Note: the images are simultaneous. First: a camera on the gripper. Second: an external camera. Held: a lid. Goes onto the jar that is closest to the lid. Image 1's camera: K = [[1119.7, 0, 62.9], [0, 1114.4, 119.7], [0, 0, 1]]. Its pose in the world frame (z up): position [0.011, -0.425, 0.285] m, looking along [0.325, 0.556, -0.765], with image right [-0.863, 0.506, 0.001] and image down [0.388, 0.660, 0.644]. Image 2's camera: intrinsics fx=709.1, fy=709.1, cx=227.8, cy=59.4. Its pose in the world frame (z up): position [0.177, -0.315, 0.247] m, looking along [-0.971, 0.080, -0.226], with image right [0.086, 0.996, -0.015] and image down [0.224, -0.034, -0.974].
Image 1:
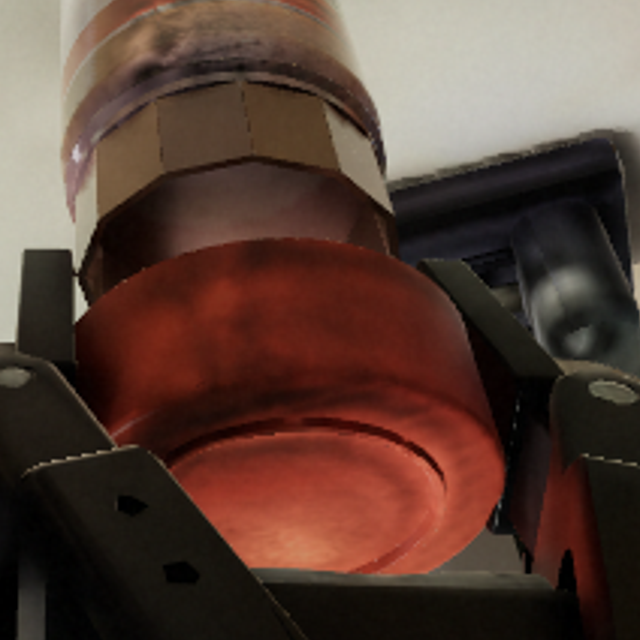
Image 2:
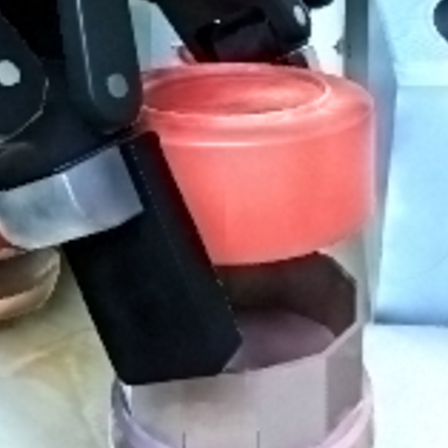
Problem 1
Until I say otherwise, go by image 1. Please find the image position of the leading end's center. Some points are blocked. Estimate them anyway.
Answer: (257, 378)

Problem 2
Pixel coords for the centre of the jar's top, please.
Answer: (238, 275)

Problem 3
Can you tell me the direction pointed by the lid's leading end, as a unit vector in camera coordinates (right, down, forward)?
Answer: [-0.01, -0.64, 0.77]

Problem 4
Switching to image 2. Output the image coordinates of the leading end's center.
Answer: (227, 193)

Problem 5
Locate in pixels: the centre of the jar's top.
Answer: (240, 294)

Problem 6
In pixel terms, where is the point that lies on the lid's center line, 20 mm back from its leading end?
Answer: (225, 92)

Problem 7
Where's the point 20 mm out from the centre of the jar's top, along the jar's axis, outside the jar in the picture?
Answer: (239, 199)

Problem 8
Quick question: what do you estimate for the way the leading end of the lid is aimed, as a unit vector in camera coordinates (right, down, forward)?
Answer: [0.01, 0.98, 0.22]

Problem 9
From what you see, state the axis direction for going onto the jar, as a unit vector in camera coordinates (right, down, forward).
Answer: [0.02, 0.97, 0.23]

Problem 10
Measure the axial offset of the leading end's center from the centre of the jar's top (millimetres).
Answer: 21 mm

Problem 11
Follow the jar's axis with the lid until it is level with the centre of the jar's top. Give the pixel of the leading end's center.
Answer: (228, 291)

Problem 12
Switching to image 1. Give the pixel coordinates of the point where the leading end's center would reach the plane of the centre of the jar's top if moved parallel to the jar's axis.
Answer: (239, 264)

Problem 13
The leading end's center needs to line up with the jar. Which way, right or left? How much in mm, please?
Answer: 0 mm

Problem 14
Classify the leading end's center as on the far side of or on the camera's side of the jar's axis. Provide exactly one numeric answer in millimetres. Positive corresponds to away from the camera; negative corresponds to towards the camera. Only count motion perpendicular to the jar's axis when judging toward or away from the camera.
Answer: -2

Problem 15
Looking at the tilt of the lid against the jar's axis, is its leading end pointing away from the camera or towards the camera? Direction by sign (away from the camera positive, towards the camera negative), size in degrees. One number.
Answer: 0

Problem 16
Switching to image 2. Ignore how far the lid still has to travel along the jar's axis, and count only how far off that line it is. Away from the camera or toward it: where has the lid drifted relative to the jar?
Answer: Away from it
